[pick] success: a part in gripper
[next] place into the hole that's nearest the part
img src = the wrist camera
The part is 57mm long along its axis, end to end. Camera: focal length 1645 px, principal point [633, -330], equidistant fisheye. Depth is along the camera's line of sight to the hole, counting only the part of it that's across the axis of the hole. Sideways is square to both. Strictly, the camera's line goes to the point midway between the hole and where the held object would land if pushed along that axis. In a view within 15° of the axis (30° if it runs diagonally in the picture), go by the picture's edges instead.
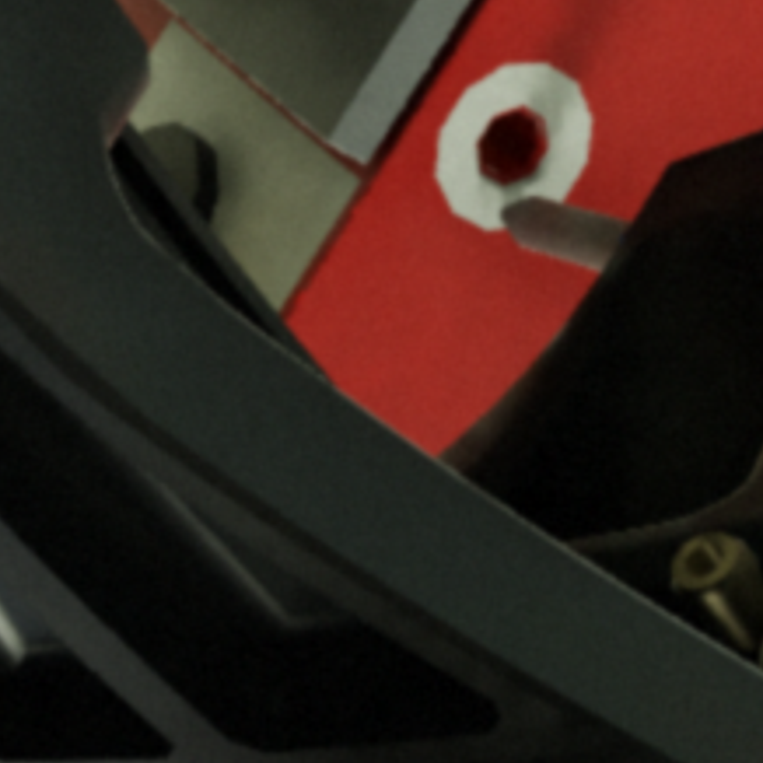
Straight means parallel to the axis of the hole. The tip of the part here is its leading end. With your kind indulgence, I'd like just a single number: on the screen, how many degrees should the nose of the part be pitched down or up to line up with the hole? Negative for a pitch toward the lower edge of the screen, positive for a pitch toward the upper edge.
+11.2°

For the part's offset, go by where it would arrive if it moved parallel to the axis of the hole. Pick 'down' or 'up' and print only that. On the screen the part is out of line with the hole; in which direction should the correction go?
up

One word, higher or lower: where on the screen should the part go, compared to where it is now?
higher
